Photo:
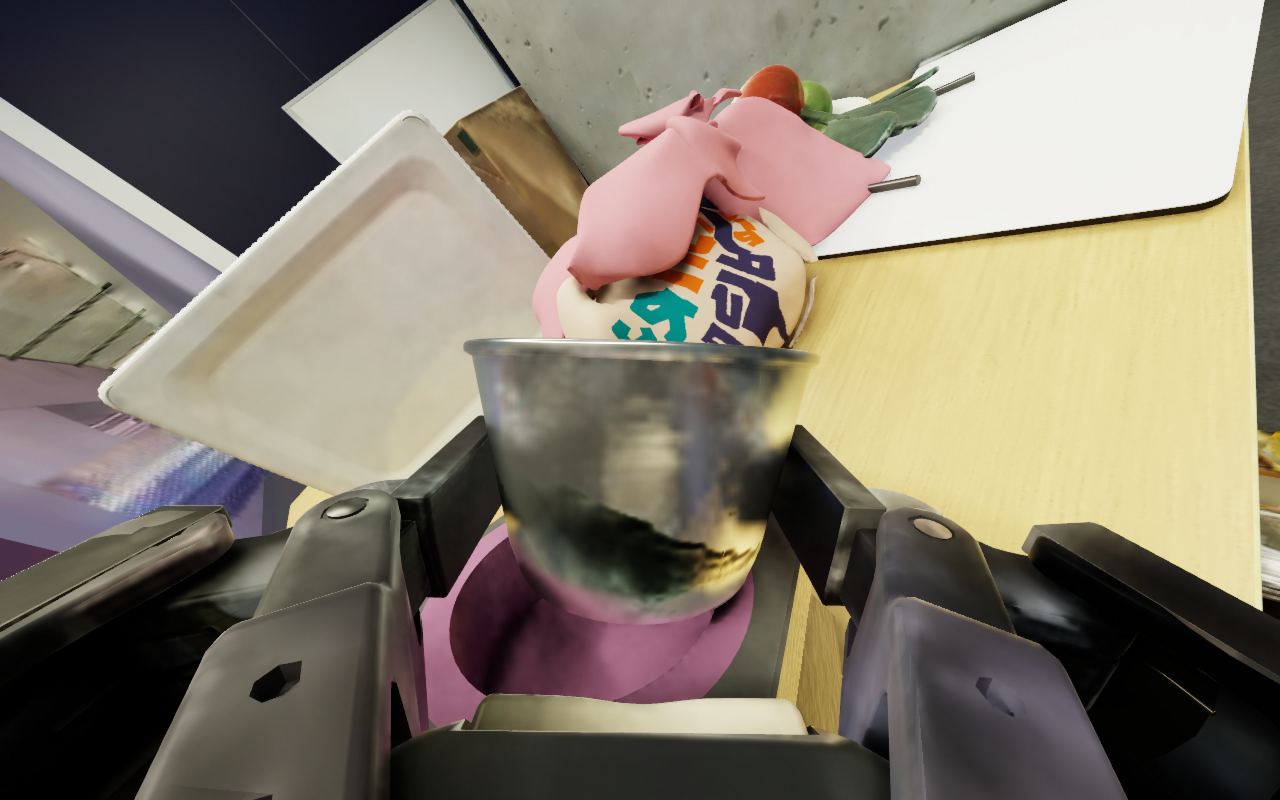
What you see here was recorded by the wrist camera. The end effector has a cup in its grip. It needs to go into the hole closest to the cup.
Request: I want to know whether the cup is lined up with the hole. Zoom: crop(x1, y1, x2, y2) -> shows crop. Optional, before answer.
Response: crop(340, 10, 1130, 800)
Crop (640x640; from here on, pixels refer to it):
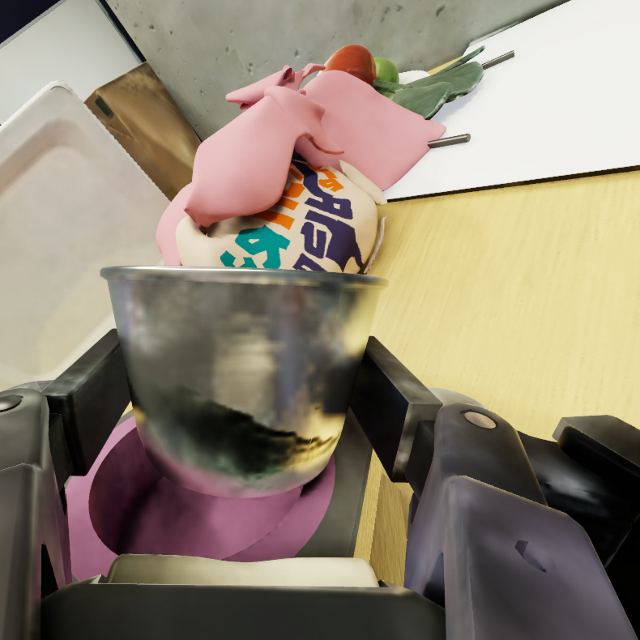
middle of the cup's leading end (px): (238, 440)
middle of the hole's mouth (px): (202, 454)
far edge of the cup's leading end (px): (225, 405)
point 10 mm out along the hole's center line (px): (197, 430)
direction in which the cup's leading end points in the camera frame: [-0.04, 0.99, 0.09]
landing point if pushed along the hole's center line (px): (241, 460)
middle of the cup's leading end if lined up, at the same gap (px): (198, 435)
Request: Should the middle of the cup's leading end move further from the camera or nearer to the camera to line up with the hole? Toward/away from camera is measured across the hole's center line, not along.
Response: further
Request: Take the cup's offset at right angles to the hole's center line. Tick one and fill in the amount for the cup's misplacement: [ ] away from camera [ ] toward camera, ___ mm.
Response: Toward camera, 7 mm
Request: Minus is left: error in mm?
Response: 13 mm
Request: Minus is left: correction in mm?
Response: -13 mm
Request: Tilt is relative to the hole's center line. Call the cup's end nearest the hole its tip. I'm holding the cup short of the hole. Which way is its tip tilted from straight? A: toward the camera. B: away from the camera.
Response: A
